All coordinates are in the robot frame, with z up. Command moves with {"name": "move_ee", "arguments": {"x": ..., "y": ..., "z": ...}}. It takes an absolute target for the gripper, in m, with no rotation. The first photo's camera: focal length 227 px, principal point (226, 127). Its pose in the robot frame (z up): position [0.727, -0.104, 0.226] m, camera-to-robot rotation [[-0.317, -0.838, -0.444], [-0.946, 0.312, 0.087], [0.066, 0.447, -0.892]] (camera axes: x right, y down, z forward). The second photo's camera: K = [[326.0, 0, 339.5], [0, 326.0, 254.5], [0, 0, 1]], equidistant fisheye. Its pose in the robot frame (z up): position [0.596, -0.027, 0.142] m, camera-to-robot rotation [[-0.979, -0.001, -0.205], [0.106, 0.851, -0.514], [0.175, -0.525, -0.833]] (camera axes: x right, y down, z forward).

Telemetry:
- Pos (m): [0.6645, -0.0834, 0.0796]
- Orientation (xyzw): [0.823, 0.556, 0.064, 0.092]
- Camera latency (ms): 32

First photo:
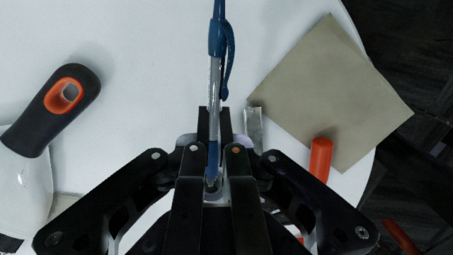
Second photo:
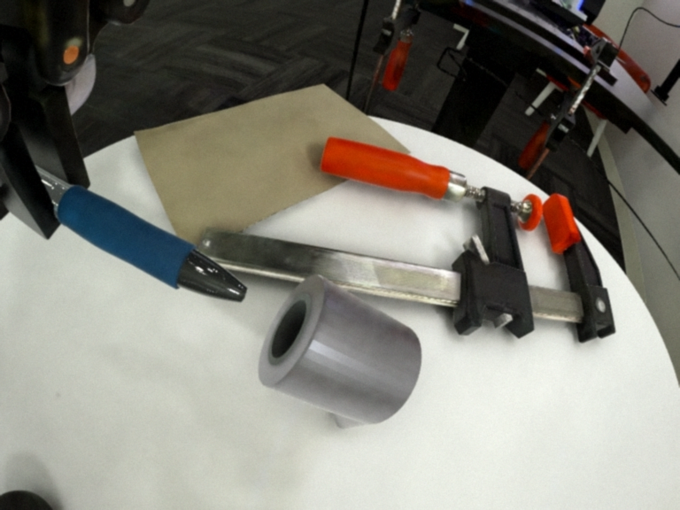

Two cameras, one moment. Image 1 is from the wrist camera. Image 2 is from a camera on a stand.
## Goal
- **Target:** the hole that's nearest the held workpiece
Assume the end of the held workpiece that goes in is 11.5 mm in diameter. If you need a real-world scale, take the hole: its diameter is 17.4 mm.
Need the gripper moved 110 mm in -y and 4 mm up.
{"name": "move_ee", "arguments": {"x": 0.6645, "y": -0.1934, "z": 0.0836}}
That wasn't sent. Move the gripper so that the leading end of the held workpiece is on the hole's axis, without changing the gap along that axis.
{"name": "move_ee", "arguments": {"x": 0.6673, "y": -0.0851, "z": 0.0725}}
